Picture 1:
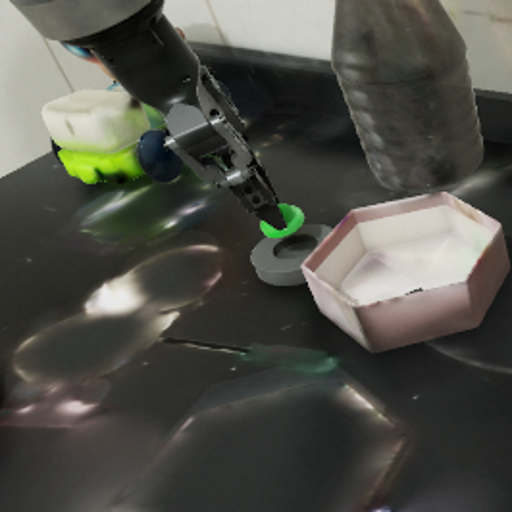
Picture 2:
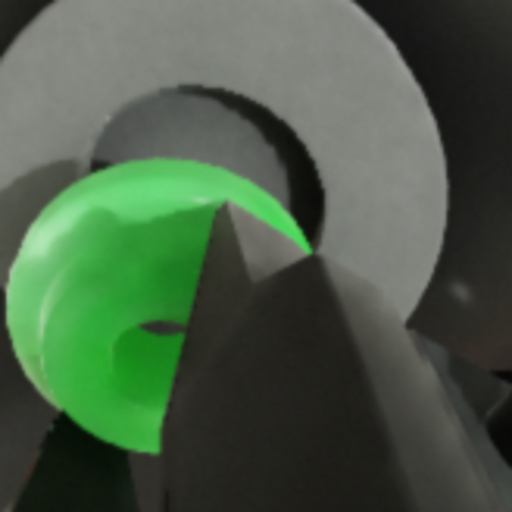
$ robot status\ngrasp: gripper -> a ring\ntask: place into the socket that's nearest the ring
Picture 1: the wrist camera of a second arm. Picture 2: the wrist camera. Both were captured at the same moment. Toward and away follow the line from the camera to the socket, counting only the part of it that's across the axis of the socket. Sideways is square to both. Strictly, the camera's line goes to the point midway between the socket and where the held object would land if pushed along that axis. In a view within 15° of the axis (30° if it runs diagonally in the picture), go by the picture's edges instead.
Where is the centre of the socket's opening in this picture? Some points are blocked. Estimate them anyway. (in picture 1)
(295, 246)

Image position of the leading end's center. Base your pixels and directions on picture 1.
(284, 224)

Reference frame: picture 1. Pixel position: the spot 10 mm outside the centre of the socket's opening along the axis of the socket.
(290, 236)

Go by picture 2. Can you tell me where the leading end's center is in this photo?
(165, 297)

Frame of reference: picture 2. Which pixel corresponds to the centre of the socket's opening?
(195, 211)

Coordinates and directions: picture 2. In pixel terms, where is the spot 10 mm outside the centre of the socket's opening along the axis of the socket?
(182, 242)

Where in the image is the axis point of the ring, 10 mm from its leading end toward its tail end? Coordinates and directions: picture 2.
(162, 350)

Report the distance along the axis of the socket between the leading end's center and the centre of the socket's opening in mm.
22.7 mm

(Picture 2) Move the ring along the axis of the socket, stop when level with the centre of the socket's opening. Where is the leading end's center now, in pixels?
(198, 217)

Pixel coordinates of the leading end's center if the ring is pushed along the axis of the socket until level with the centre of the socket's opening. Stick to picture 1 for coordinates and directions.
(294, 246)

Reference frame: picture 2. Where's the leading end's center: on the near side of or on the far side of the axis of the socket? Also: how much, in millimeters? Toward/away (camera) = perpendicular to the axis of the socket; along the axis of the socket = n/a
far side, 0.6 mm

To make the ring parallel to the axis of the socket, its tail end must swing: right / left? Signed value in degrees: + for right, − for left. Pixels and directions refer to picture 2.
-10

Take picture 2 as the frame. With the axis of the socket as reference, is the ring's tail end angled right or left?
right
